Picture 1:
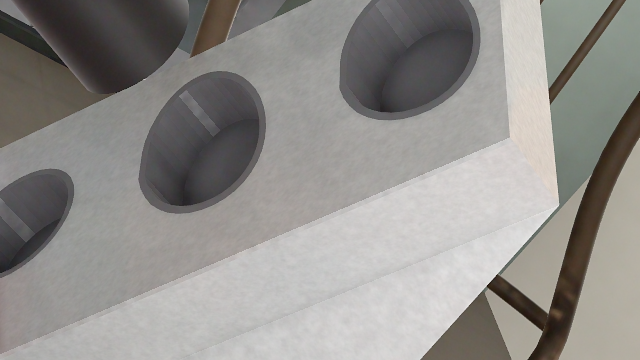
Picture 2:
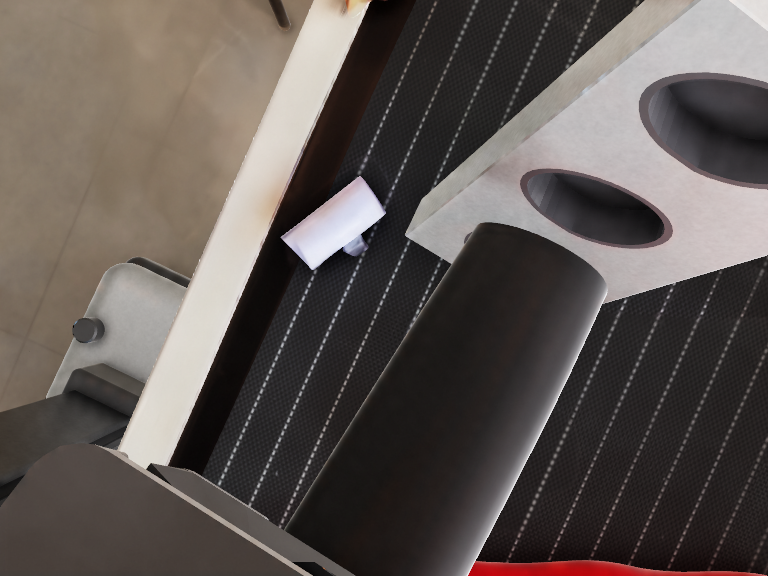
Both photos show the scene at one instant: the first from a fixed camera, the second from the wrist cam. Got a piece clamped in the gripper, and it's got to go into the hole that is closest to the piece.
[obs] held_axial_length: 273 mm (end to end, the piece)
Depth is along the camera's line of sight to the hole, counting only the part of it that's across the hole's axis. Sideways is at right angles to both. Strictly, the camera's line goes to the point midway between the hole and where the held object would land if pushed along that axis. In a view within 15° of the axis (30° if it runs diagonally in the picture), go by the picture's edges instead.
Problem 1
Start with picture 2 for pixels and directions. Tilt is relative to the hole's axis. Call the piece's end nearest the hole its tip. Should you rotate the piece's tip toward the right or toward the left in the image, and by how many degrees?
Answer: Toward the left, 7°
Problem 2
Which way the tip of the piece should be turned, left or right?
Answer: It should be turned to the left.
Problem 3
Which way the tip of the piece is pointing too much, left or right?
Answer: It points too much to the right.
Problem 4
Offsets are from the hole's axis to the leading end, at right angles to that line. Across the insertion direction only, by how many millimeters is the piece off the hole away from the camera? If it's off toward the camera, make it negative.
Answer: -3.4 mm
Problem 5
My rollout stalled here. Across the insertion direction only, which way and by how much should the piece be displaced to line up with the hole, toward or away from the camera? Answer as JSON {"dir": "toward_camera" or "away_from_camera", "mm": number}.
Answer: {"dir": "away_from_camera", "mm": 3.4}
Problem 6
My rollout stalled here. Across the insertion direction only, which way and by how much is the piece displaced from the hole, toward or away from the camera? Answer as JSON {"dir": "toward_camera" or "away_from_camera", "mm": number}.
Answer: {"dir": "toward_camera", "mm": 3.4}
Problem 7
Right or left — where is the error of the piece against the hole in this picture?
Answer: Left
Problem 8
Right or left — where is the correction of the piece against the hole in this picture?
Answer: Right
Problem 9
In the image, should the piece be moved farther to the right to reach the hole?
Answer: Yes
